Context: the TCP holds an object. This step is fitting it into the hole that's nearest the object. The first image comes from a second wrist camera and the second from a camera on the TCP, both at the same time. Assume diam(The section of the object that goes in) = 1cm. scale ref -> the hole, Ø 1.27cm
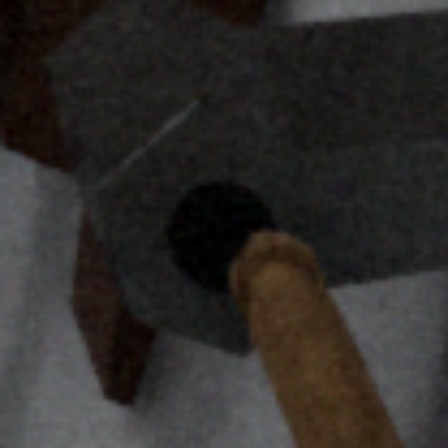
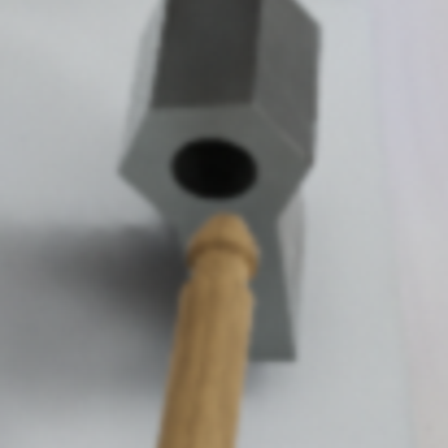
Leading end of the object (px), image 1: (265, 256)
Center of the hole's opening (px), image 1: (223, 239)
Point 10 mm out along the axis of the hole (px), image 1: (243, 282)
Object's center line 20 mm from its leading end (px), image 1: (307, 351)
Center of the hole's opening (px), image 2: (214, 169)
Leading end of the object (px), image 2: (226, 226)
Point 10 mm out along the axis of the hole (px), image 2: (208, 216)
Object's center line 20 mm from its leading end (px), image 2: (213, 326)
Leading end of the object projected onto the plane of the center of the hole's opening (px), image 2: (231, 183)
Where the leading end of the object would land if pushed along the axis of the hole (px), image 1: (245, 217)

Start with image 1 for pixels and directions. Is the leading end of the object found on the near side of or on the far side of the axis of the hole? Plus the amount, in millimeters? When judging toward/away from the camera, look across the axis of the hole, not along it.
1.1 mm to the near side

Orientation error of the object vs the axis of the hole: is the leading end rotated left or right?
Right

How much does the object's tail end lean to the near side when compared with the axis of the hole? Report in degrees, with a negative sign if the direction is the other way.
-0.2
